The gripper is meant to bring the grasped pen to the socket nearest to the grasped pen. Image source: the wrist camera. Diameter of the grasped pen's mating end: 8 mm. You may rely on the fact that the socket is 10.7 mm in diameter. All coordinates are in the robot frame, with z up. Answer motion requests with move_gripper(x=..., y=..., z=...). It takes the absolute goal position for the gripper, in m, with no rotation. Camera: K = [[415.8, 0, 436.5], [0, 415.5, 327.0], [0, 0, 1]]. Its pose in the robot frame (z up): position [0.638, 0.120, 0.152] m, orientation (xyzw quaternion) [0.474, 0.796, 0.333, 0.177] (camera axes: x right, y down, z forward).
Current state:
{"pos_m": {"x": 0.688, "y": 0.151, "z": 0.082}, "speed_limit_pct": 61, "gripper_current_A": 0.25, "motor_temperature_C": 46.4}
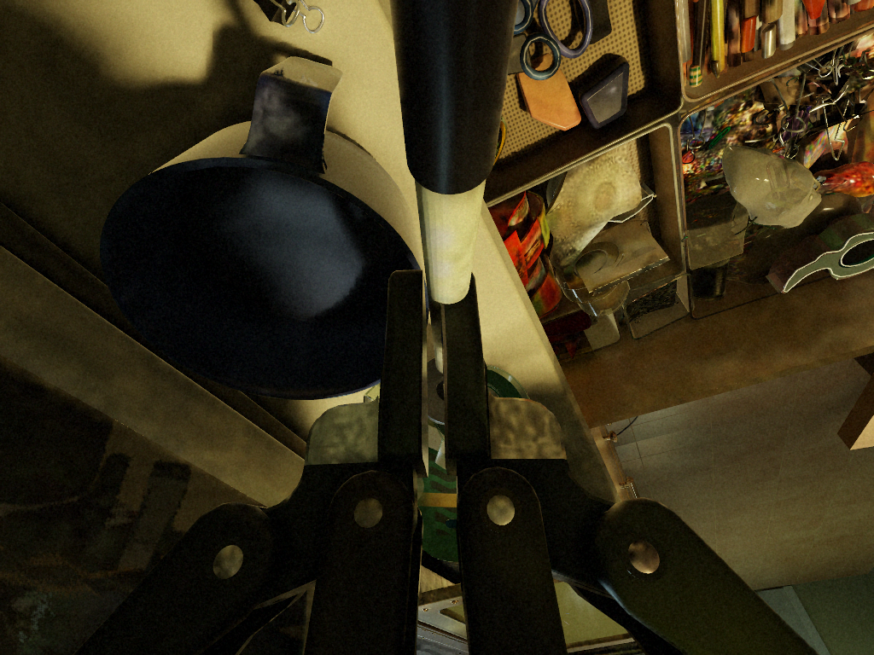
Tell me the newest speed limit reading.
61%
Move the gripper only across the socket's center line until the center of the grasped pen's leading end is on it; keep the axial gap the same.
move_gripper(x=0.691, y=0.154, z=0.089)
